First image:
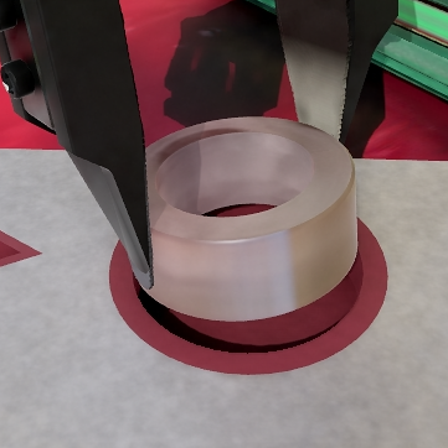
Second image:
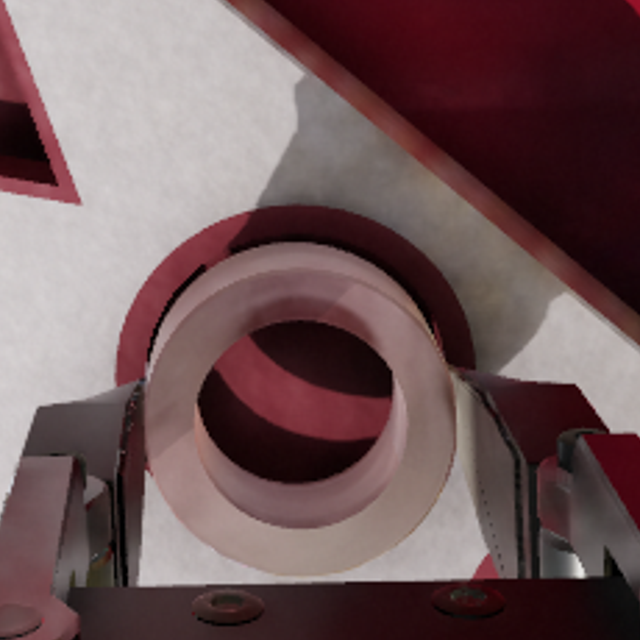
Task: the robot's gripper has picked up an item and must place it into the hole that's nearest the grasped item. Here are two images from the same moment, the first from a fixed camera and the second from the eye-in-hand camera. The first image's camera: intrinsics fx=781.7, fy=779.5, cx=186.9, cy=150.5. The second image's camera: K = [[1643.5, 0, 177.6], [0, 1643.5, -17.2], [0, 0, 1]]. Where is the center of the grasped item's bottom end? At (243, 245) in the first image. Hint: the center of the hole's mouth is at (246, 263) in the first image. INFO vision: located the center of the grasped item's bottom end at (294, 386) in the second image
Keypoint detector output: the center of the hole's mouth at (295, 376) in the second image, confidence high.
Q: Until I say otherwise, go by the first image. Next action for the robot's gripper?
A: Tilt the item's tail end 5° right and 5° toward the camera, pivoting on its leading end. Then slide it straight in.
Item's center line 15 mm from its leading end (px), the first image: (234, 178)
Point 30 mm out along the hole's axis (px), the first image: (244, 133)
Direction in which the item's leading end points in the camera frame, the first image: [0.13, 0.86, 0.49]
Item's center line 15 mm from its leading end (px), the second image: (300, 421)
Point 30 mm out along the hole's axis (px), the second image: (309, 476)
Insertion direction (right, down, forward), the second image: [0.01, -0.19, 0.98]
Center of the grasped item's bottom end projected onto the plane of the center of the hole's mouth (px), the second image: (292, 374)
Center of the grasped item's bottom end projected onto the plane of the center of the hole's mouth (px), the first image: (243, 262)
